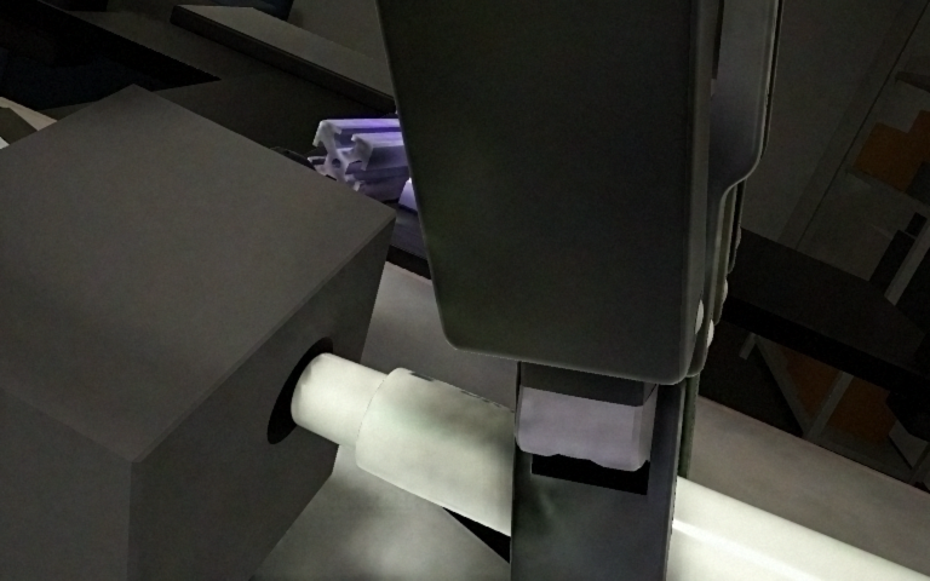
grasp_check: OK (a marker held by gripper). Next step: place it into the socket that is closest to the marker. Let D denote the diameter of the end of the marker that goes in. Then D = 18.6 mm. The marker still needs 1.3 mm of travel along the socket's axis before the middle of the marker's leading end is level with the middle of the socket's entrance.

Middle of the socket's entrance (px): (301, 390)
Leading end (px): (309, 387)
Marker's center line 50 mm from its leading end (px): (583, 502)
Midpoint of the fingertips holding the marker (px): (592, 571)
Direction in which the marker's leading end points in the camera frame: [-0.90, -0.33, 0.28]
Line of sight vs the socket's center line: 74°
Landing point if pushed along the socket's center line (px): (303, 383)
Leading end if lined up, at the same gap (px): (307, 393)
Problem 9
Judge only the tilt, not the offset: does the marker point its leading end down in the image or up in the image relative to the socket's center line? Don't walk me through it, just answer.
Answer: Down
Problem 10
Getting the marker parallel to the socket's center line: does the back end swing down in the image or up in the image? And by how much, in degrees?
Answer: Down, 5°
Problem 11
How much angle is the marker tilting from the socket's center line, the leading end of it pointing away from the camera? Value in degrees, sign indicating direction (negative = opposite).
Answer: 7
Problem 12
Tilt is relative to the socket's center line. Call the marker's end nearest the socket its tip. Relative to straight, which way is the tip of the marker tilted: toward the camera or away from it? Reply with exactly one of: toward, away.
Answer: away
